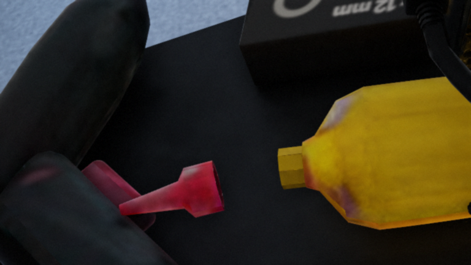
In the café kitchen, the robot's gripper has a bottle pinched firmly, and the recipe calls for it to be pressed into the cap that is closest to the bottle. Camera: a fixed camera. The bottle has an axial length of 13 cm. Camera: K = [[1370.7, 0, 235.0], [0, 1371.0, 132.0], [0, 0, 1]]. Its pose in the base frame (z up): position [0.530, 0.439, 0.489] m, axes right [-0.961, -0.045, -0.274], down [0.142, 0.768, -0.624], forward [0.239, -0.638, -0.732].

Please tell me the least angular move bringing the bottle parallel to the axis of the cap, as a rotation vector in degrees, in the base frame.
[-1, 0, 7]

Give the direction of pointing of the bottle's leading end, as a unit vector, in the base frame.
[1.00, 0.05, 0.09]

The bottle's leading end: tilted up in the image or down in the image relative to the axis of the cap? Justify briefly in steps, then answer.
Leading end at [281, 169]
50 mm back along its center line: [414, 152]
If it were straight, that would be at [412, 139]
The difference has a component of 13.9 px down in the image
At about 2.7 px/mm, that's 13.9 / 2.7 = 5.1 mm
Its rear end leans asin(5.1 / 50) = 6° that way, so its leading end points up in the image
So: up

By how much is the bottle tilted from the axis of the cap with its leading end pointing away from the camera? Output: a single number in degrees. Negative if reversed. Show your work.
If it were straight, the bottle would be seen about 88° from end-on
It's seen about 83° from end-on
Its rear end leans 88 - 83 = 5° toward the camera, so its leading end points away from the camera
So: 5

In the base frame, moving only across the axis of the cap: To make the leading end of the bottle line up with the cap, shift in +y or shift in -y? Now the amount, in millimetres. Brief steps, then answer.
Move down in the image ≈ 0.8 mm, along [-0.08, 0.76, -0.64]
Move away from the camera ≈ 1.8 mm, along [0.17, -0.62, -0.76]
y: 0.8 × 0.76 + 1.8 × -0.62 = -0.5 mm
So: -y, 0.5 mm
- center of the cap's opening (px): [217, 185]
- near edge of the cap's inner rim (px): [216, 186]
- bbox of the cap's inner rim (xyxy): [212, 164, 223, 207]
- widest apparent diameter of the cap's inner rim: 44 px
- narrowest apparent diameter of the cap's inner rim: 4 px
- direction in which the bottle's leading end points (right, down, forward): [-0.98, 0.12, 0.15]
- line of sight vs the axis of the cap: 85°
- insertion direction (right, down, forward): [-0.97, 0.22, 0.06]
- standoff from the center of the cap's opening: 24.6 mm
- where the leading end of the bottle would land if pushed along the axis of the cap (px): [217, 183]
